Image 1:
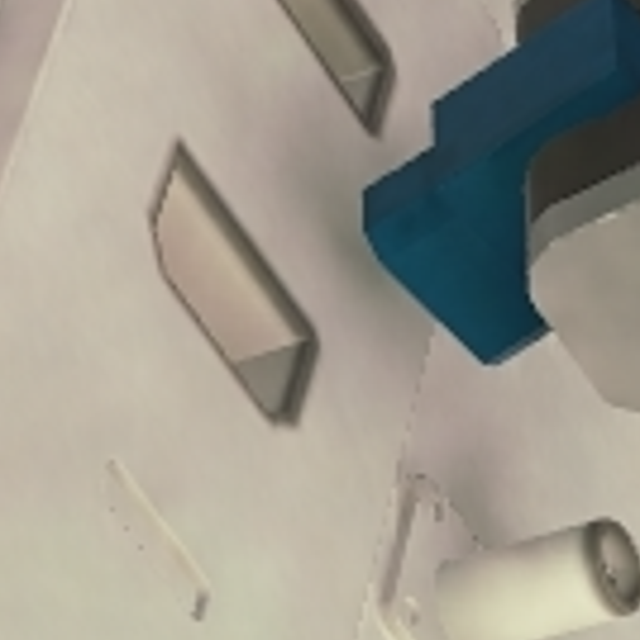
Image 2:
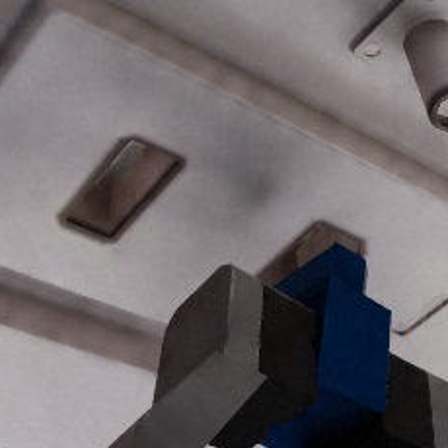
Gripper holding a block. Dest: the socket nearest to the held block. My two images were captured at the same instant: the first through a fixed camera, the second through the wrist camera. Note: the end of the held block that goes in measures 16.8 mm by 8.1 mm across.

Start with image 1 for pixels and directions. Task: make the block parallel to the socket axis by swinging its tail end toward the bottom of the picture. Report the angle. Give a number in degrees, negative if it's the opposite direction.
14

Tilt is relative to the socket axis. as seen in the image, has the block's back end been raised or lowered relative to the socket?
it's been raised.

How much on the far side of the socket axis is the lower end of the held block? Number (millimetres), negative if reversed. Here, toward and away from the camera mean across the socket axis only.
11.0

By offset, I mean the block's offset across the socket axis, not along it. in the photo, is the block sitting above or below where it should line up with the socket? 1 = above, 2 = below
2

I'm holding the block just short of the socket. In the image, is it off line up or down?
down

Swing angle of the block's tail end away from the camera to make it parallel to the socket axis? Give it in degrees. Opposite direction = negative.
-4

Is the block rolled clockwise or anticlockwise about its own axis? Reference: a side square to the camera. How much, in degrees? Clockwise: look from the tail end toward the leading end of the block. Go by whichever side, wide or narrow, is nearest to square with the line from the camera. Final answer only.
Anticlockwise, 29°
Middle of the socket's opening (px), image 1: (232, 294)
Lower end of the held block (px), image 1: (430, 286)
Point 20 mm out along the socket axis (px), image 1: (458, 219)
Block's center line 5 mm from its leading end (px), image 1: (480, 253)
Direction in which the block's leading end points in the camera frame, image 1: [-0.78, 0.50, 0.38]
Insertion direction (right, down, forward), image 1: [-0.86, 0.27, 0.44]
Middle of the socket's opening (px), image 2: (307, 269)
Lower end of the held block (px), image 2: (322, 276)
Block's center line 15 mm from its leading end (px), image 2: (311, 358)
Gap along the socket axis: 10.9 mm
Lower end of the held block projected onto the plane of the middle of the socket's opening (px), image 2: (312, 224)
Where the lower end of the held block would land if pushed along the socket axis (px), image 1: (311, 325)
